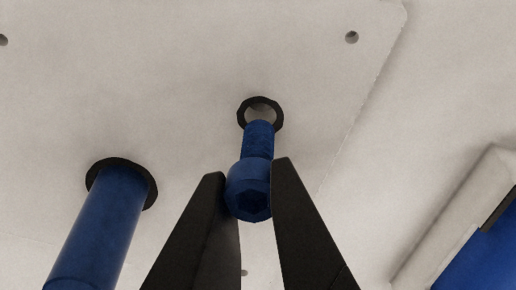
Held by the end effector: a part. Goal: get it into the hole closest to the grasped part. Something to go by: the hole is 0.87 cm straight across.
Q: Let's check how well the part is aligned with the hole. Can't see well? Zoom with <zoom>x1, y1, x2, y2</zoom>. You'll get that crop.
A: <zoom>190, 60, 330, 200</zoom>
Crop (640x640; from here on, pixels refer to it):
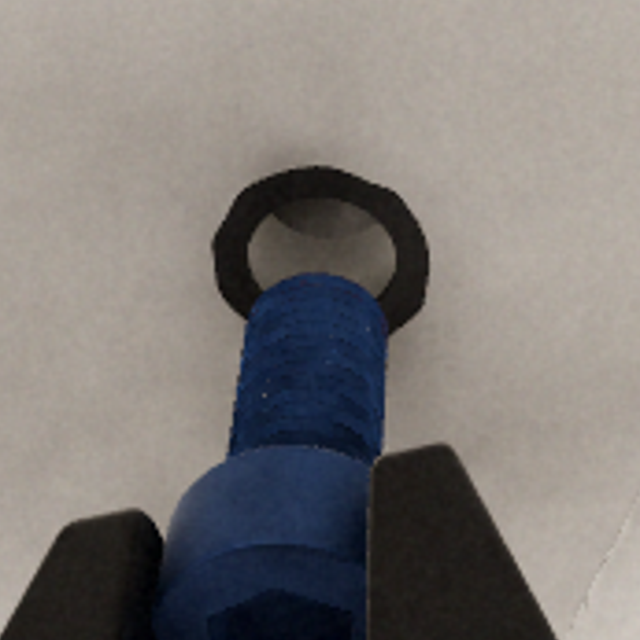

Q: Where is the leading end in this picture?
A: [316, 327]

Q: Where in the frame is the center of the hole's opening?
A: [321, 262]

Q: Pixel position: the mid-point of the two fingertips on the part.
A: [269, 547]

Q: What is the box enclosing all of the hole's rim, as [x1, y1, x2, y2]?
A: [246, 198, 395, 324]

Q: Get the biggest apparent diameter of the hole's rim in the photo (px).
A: 149 px

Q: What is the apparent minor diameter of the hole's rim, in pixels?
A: 126 px

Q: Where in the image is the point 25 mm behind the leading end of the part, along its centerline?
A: [286, 603]

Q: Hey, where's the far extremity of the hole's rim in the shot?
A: [316, 325]

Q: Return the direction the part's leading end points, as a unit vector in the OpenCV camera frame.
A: [0.06, -0.56, 0.82]

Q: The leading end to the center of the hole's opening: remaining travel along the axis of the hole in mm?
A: 5 mm

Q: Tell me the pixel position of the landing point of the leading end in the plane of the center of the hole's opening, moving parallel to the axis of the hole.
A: [320, 284]

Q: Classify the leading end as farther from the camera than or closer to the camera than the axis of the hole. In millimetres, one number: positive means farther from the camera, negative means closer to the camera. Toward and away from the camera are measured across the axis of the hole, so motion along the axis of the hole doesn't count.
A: 2

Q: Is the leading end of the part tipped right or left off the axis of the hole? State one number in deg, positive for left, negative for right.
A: -1
